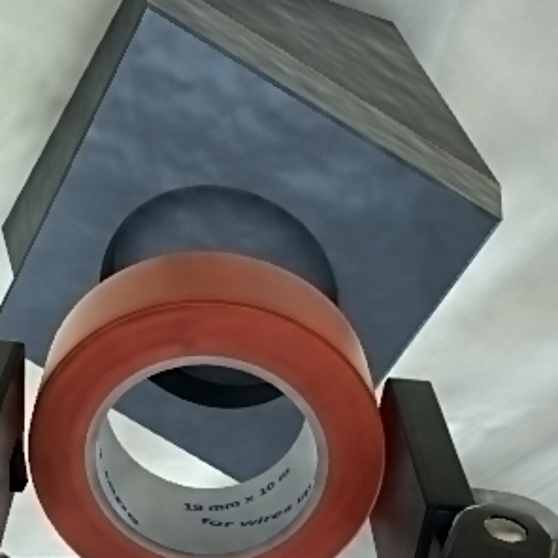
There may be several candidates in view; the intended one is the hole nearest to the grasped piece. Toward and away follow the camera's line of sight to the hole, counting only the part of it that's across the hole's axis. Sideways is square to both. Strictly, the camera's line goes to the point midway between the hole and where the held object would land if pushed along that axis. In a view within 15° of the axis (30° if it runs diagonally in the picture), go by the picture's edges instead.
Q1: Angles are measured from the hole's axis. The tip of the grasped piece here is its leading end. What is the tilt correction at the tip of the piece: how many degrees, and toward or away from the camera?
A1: 5° toward the camera
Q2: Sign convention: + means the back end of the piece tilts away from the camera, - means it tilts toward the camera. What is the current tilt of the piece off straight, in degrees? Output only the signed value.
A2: -5
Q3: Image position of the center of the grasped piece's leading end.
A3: [206, 401]
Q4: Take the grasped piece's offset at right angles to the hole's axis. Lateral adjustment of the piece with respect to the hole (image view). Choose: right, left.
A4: Left
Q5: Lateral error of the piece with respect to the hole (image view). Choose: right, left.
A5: Right
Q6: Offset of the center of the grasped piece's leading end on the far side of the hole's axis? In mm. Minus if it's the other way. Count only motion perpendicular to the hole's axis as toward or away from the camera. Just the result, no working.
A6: -17
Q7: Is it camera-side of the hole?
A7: Yes.
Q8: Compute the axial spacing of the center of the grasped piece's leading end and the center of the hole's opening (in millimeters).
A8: 71 mm
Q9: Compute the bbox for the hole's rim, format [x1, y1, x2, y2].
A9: [100, 185, 338, 408]
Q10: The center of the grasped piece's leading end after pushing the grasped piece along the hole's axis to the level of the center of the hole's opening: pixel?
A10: [272, 247]
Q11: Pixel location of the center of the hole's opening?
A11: [216, 301]
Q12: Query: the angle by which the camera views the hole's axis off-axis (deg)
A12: 26 deg
